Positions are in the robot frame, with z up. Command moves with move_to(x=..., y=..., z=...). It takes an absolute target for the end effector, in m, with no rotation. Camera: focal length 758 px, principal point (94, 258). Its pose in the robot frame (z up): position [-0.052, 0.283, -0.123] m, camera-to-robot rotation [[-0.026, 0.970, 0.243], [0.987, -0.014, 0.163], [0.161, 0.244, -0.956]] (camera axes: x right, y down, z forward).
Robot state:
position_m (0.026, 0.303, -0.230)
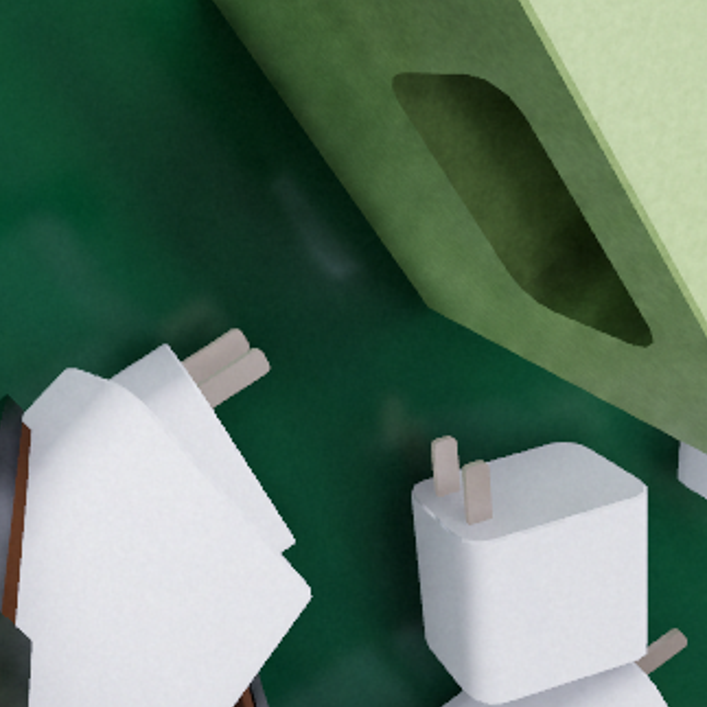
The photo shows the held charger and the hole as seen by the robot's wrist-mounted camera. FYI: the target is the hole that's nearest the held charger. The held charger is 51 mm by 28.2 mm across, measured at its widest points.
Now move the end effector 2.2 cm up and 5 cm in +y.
move_to(x=0.026, y=0.353, z=-0.208)

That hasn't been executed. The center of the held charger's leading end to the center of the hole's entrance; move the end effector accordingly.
move_to(x=-0.020, y=0.350, z=-0.223)
